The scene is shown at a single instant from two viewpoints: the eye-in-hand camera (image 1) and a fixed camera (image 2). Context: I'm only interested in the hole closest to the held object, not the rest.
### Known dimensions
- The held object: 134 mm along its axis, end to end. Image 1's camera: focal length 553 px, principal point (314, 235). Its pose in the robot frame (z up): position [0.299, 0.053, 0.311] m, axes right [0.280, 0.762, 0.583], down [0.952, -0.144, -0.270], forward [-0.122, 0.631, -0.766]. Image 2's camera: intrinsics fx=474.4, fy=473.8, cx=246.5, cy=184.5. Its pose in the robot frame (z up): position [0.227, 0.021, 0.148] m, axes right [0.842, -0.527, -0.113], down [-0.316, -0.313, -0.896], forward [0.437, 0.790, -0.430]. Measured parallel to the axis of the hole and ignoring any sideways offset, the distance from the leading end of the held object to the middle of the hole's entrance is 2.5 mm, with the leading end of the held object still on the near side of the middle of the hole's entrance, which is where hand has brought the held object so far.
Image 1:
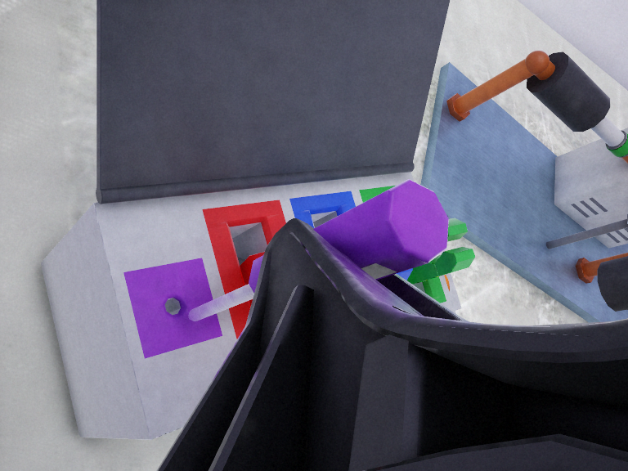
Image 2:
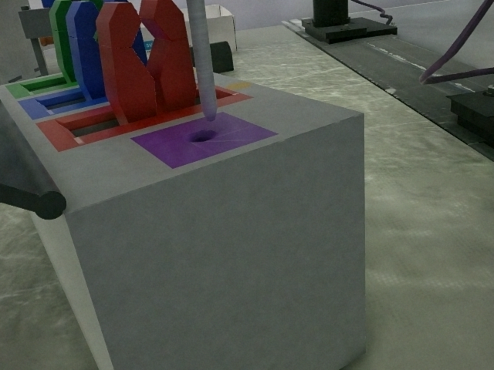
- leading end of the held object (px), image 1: (191, 316)
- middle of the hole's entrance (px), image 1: (174, 305)
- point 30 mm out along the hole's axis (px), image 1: (207, 290)
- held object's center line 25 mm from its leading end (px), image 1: (215, 306)
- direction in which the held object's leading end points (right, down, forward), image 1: [-0.53, 0.27, 0.80]
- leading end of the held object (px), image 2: (211, 120)
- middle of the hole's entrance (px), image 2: (201, 136)
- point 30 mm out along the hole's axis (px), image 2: (184, 34)
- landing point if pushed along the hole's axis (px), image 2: (212, 127)
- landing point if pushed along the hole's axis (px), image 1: (188, 317)
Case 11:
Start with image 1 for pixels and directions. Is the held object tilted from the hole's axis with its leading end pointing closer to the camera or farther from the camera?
farther
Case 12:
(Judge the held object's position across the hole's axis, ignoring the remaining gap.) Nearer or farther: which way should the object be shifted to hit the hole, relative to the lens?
Nearer
